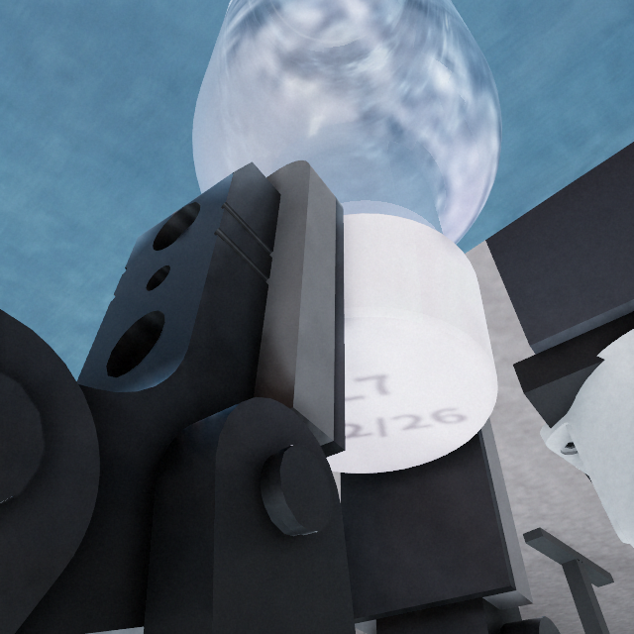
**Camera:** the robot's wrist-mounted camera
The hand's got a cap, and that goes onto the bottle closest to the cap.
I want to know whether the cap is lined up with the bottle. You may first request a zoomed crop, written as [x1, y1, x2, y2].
[150, 160, 510, 520]
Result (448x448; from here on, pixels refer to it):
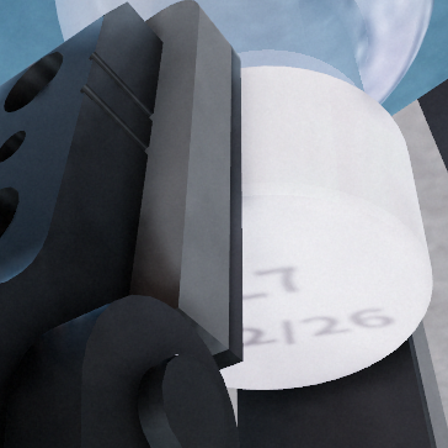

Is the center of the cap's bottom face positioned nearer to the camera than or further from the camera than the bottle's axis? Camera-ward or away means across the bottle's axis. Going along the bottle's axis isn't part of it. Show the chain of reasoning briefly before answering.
Leading end at (263, 183), bottle at (259, 148)
Gap along the axis ≈ 4.0 mm
Pushed straight on, it lands at (260, 160)
Its miss has a component of 11.8 px further from the camera
Scale that way ≈ 6.56 px/mm
Offset = 11.8 / 6.56 = 1.8 mm
Answer: Further

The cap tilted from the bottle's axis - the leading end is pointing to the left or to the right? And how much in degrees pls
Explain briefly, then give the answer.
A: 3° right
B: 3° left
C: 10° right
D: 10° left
Leading end at (263, 183)
10 mm back along its center line: (266, 251)
If it were straight, that would be at (271, 249)
The difference has a component of 5.5 px to the left
At about 9.76 px/mm, that's 5.5 / 9.76 = 0.6 mm
Its back end leans asin(0.6 / 10) = 3° that way, so its leading end points to the right
Answer: A

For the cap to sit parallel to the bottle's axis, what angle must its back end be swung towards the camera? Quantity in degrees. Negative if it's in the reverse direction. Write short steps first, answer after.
If it were straight, the cap would be seen about 43° from end-on
It's seen about 44° from end-on
Its back end leans 44 - 43 = 1° further from the camera, so its leading end points nearer to the camera
Answer: +1

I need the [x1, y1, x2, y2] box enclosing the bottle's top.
[147, 50, 373, 226]

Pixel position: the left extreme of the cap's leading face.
(124, 196)
